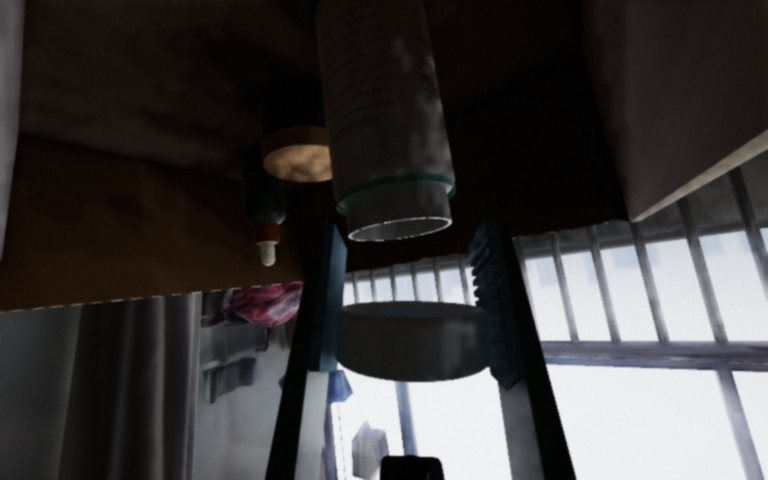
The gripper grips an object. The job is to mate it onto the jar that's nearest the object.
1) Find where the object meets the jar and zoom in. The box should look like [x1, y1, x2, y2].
[250, 100, 530, 380]
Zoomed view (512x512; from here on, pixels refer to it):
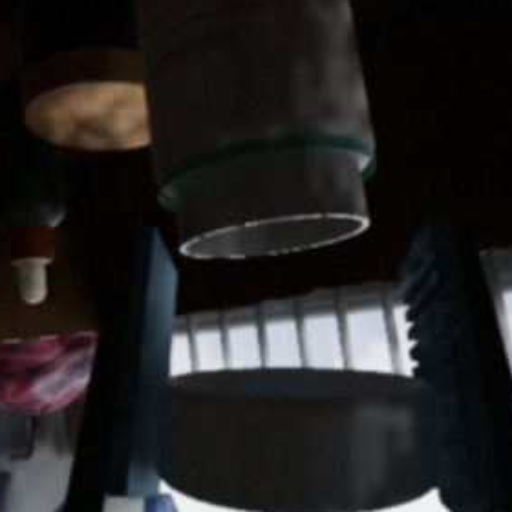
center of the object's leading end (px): [292, 378]
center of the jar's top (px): [274, 239]
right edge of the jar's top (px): [368, 226]
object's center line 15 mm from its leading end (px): [294, 462]
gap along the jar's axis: 0.029 m
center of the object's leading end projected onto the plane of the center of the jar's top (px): [271, 225]

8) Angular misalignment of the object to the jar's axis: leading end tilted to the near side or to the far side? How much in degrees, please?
0 degrees

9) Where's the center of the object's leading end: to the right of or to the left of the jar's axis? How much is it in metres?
0.000 m

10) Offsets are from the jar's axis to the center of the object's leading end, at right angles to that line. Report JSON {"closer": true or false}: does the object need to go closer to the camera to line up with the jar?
{"closer": false}

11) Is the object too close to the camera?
Yes.

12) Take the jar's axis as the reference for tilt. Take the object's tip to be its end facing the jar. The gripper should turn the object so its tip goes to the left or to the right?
So the tip goes to the left.

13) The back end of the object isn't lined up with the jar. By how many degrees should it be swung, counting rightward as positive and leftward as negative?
+7°
